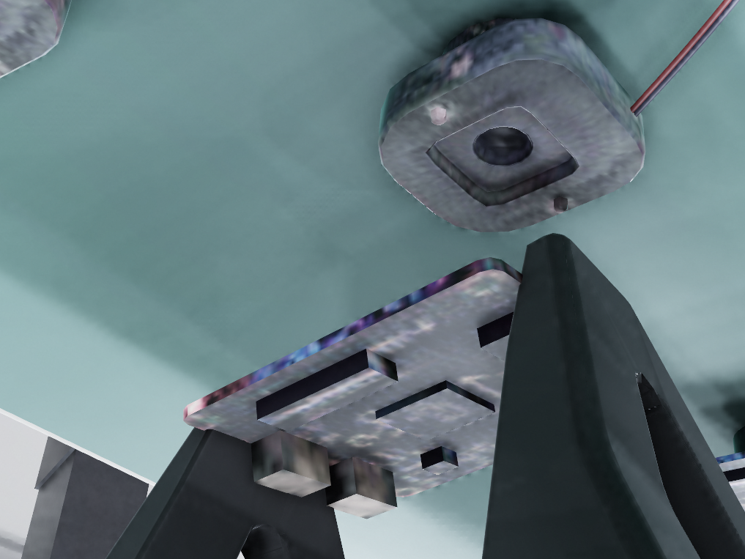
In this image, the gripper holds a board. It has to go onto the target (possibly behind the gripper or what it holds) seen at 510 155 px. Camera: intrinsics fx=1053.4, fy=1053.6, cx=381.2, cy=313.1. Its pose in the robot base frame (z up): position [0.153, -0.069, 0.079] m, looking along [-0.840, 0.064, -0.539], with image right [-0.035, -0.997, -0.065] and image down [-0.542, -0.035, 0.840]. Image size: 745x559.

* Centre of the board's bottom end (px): (436, 390)
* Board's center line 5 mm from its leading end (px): (443, 433)
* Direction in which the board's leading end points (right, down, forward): [-0.12, -0.86, 0.50]
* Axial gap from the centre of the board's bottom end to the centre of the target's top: 23.5 mm
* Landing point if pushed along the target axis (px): (443, 213)
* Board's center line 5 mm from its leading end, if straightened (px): (434, 432)
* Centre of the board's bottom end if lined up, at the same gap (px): (510, 340)

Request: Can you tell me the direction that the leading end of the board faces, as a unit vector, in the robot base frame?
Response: [0.05, 0.18, -0.98]

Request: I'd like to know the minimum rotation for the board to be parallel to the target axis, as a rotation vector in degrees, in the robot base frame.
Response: [-10, 3, 0]

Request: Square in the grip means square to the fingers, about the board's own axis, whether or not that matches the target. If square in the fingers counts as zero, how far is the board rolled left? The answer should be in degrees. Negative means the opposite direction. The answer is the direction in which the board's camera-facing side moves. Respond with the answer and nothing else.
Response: +1

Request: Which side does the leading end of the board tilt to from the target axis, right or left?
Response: Left

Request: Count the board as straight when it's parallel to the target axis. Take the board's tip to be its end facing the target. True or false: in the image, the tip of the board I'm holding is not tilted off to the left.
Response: False

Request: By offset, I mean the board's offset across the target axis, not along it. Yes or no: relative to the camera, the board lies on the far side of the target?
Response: Yes

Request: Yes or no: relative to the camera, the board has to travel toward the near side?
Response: Yes

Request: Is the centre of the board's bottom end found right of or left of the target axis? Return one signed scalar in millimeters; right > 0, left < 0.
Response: -7.3

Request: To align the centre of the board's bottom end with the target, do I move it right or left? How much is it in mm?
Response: 7.3 mm right

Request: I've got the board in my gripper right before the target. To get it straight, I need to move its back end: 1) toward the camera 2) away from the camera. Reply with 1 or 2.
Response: 1

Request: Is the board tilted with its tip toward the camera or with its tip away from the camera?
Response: It's tilted 3° with its tip toward the camera.

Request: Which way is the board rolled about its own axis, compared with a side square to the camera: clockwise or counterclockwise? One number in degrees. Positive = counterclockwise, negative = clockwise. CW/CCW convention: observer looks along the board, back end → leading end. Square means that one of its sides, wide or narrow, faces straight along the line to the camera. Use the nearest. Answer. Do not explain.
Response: +31

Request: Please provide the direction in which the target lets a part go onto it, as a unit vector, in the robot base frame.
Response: [0.00, 0.00, -1.00]
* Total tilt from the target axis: 11 degrees
